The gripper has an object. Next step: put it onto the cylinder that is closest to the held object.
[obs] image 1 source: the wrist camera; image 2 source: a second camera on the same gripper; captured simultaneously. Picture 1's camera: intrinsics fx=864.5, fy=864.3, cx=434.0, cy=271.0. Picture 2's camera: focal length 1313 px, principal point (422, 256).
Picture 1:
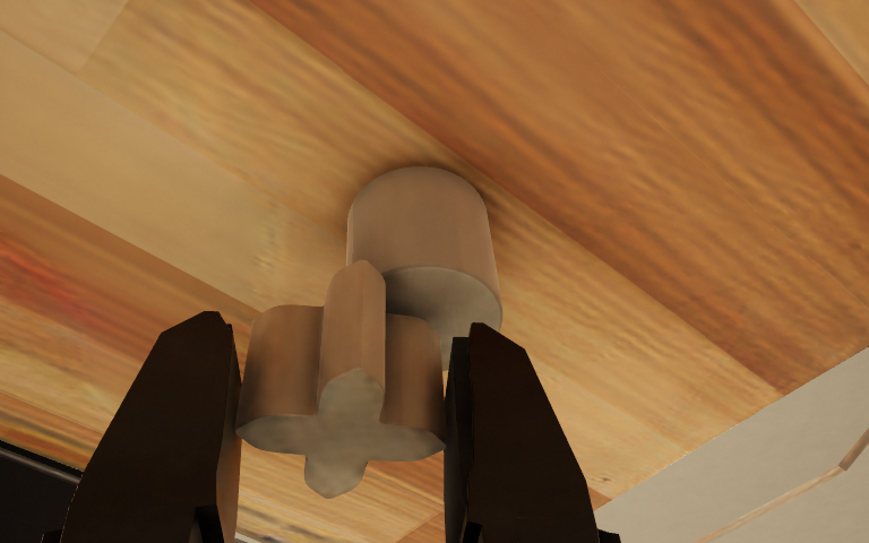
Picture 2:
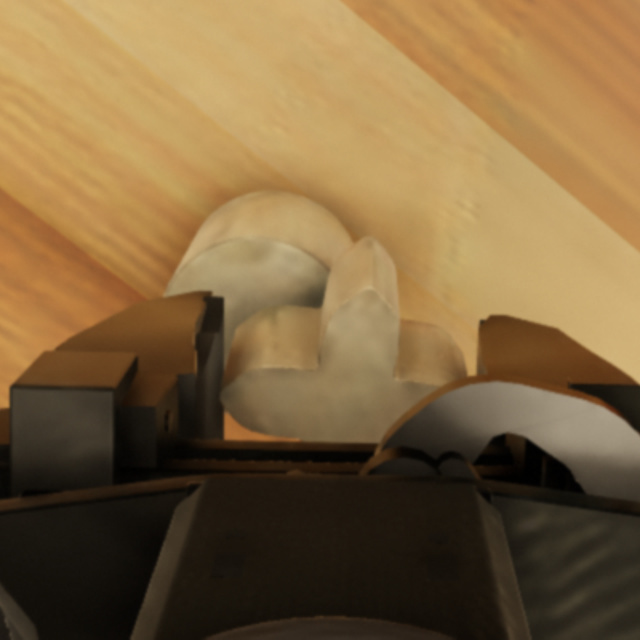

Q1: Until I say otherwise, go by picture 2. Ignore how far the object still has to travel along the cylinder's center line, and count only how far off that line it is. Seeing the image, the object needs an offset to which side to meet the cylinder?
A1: The left
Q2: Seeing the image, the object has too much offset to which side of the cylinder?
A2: The right
